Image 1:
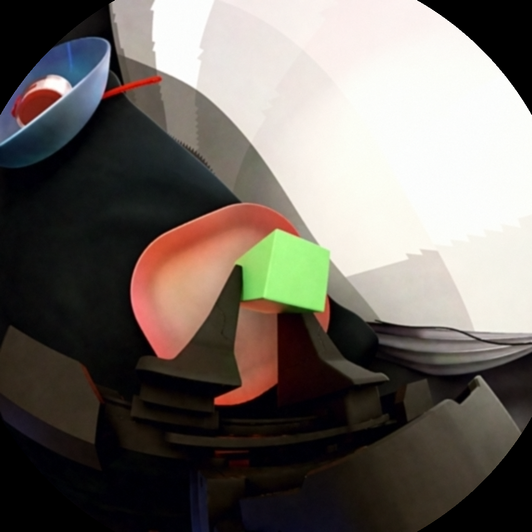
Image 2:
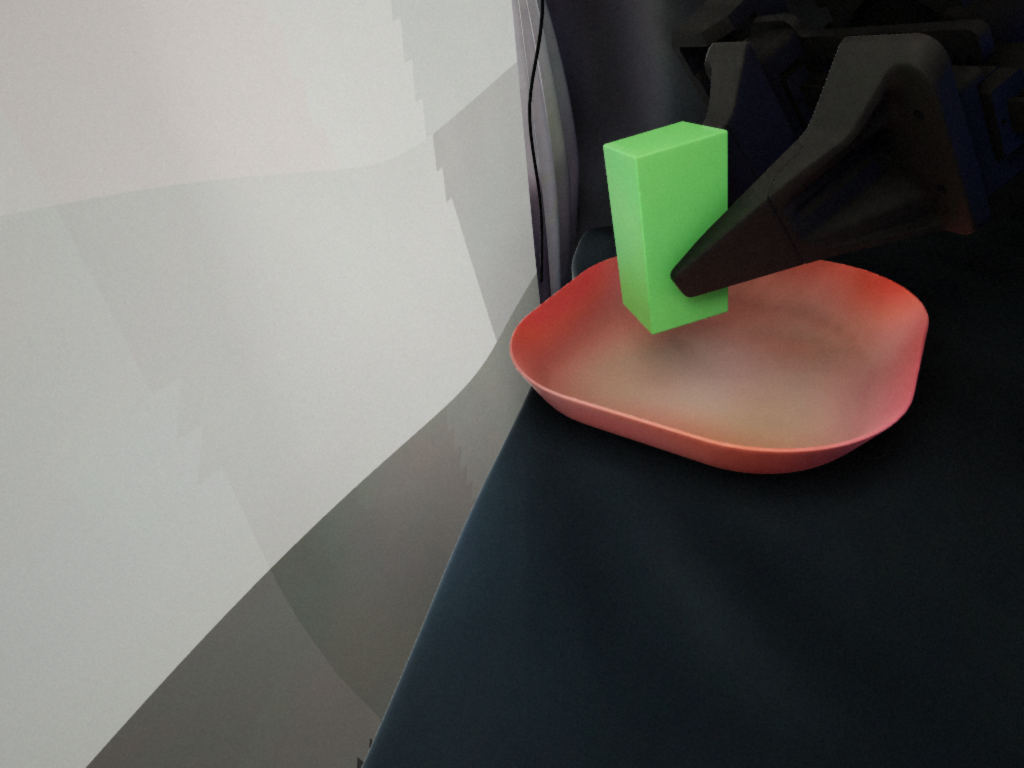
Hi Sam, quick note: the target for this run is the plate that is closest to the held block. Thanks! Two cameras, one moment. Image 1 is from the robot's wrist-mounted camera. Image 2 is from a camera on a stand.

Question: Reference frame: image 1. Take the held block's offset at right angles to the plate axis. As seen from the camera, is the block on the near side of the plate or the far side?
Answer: far

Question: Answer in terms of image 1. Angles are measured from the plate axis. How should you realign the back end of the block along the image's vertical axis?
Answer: Tilt it down

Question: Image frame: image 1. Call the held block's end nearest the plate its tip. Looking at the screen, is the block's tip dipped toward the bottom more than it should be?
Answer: Yes

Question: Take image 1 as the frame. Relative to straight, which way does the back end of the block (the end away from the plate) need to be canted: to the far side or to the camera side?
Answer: Camera side

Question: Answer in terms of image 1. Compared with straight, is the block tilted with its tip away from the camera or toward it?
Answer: It's tilted with its tip toward the camera.
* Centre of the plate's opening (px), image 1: (241, 305)
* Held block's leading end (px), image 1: (250, 287)
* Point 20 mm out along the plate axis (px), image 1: (250, 307)
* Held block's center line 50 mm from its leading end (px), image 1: (289, 275)
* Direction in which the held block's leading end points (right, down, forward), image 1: [-0.41, 0.20, 0.89]
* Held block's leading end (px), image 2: (672, 308)
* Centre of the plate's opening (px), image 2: (705, 317)
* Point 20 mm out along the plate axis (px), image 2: (709, 268)
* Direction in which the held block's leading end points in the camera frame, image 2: [0.23, 0.81, 0.55]
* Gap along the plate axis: 6 mm
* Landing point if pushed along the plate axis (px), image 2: (672, 322)
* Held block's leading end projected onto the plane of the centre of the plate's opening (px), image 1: (247, 288)
